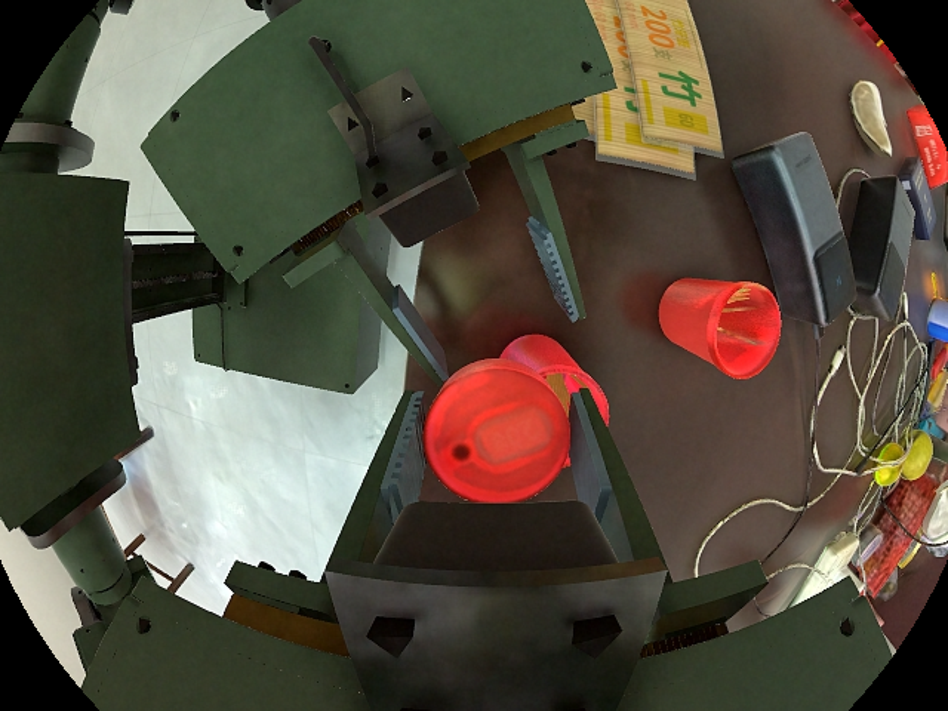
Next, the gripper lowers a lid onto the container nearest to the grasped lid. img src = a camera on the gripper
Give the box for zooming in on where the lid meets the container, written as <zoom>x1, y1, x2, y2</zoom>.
<zoom>270, 190, 650, 570</zoom>
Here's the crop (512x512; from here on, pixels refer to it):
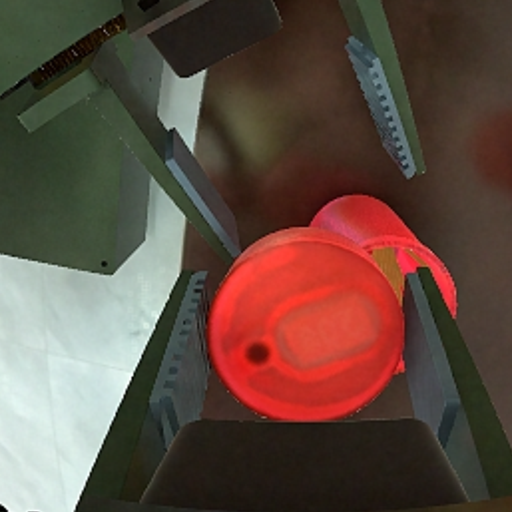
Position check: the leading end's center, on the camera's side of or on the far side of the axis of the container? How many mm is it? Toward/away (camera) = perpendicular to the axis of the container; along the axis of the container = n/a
camera's side, 11.4 mm
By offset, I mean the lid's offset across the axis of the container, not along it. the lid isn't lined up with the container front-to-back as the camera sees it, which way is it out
forward, toward the camera
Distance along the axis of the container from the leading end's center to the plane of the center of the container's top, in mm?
8.5 mm
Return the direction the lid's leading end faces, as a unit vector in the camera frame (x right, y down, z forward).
[0.06, -0.11, 0.99]
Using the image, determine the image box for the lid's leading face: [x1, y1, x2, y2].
[218, 226, 391, 391]
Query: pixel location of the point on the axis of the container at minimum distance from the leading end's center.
(391, 325)
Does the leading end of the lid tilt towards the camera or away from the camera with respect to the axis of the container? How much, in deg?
away, 8.7°
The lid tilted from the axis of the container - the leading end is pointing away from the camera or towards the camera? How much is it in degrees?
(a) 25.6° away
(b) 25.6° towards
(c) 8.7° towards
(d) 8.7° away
d
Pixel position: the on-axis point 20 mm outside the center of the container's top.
(398, 344)
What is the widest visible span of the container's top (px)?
148 px
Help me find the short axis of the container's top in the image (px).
130 px
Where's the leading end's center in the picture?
(305, 313)
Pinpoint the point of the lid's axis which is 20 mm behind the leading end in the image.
(305, 336)
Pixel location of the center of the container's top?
(386, 313)
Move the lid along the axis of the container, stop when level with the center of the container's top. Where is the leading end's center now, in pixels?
(304, 301)
